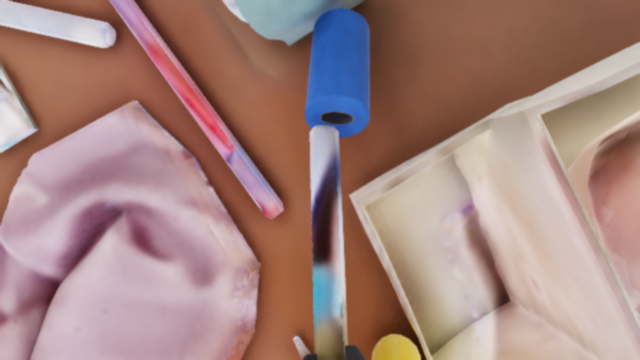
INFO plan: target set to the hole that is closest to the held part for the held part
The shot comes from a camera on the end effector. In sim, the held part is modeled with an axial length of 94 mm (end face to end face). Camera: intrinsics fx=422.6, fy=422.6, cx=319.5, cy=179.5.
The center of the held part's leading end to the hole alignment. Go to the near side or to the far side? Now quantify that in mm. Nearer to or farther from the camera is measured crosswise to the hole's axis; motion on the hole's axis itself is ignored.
0.6 mm to the near side
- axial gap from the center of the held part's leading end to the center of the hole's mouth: 3.4 mm
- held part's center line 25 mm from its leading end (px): (326, 204)
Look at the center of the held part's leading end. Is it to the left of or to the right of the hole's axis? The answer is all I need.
left
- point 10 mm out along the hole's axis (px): (335, 143)
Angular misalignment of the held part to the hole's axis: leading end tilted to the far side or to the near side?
near side
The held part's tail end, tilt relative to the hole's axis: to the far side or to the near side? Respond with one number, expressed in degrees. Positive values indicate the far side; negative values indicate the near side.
12
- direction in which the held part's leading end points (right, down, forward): [-0.02, -0.94, 0.33]
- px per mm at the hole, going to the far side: 2.1
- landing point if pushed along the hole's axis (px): (324, 118)
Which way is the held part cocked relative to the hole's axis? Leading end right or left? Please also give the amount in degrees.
5° left
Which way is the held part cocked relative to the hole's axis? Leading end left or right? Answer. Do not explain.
left
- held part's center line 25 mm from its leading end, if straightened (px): (319, 197)
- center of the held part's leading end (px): (323, 127)
